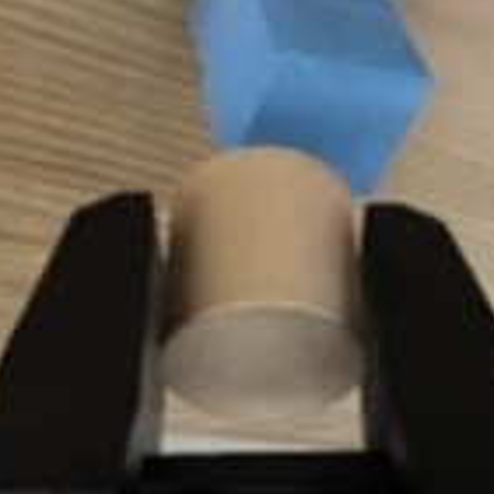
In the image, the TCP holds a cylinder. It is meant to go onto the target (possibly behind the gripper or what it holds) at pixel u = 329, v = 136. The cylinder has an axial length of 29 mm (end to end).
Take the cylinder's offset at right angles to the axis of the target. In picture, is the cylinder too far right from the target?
No
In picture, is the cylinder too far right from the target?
No
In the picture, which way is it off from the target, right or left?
left
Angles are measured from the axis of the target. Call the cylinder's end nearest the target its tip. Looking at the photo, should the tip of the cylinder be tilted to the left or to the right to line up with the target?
To the left.
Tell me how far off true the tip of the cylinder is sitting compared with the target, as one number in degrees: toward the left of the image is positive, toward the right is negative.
-11°
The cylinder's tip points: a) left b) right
b
